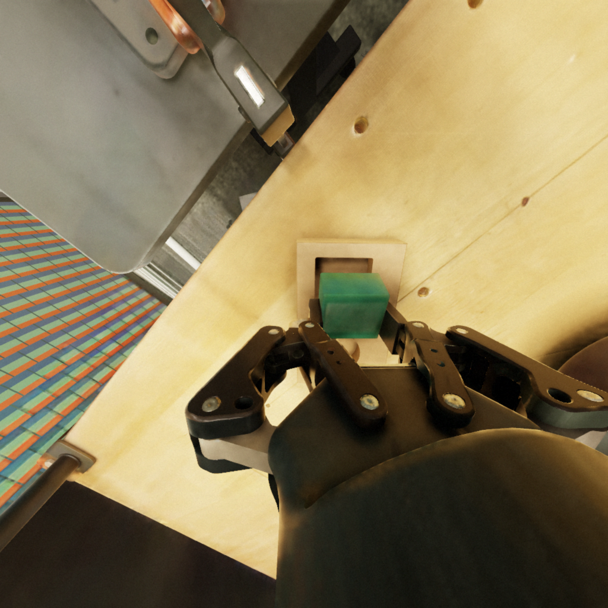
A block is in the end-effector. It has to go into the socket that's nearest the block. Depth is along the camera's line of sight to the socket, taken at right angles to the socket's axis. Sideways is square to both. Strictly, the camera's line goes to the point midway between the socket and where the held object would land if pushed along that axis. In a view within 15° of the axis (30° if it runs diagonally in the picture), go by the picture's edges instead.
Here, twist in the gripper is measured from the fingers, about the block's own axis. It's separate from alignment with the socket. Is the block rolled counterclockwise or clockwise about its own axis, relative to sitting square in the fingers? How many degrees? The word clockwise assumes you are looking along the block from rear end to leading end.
1° clockwise
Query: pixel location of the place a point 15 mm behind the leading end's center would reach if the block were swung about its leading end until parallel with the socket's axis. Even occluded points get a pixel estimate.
(348, 302)
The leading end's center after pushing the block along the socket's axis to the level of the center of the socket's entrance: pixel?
(344, 289)
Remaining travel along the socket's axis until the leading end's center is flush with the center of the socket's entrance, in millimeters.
11.1 mm
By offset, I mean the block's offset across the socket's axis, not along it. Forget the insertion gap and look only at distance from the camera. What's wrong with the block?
Too far from the camera.
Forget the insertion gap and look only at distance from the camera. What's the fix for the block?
Move it toward the camera.
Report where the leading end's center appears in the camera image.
(346, 294)
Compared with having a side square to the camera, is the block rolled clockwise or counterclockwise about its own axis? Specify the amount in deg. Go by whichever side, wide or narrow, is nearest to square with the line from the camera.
20° clockwise
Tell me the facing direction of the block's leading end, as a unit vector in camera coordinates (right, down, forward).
[-0.02, -0.62, 0.79]
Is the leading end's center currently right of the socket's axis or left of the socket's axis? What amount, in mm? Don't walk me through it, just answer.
0.2 mm right
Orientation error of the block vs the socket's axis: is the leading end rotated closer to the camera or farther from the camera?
closer
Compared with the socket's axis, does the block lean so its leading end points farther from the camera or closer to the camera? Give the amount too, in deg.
15° closer
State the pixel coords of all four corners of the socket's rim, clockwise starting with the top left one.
(315, 257), (373, 258), (367, 307), (314, 306)
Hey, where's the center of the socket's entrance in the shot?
(342, 283)
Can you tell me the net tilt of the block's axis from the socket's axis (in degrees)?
15
